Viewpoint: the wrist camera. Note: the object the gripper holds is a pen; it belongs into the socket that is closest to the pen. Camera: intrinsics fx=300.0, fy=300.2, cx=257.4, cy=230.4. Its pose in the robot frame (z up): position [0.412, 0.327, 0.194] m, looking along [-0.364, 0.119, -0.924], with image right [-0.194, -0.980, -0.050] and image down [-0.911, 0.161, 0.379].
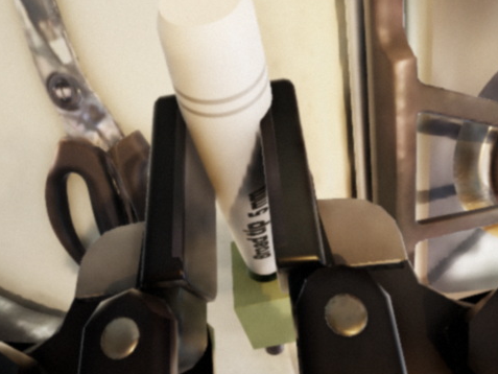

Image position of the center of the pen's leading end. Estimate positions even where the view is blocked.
(264, 255)

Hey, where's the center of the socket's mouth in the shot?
(266, 265)

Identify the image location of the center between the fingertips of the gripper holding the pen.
(232, 120)

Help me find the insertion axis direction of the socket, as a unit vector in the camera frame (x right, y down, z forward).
[0.20, 0.70, 0.69]

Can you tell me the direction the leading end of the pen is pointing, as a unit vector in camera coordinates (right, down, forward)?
[0.10, 0.39, 0.92]

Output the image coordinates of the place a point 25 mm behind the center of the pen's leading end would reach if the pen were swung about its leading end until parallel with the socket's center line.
(252, 215)

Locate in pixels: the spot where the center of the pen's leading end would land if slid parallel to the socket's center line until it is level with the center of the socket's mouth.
(266, 264)

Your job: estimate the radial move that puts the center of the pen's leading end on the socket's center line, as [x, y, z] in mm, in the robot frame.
[-0.2, 0.3, 0.6]

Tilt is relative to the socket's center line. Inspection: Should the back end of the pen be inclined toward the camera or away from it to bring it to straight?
The back end should be inclined 23° away from the camera.

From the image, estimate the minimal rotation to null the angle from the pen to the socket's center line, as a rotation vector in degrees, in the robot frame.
[-2, 22, 4]

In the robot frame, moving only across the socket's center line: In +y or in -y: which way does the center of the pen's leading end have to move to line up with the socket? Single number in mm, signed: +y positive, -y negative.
0

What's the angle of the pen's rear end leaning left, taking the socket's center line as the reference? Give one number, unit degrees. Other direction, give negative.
0

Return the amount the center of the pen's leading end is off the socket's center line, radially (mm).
1
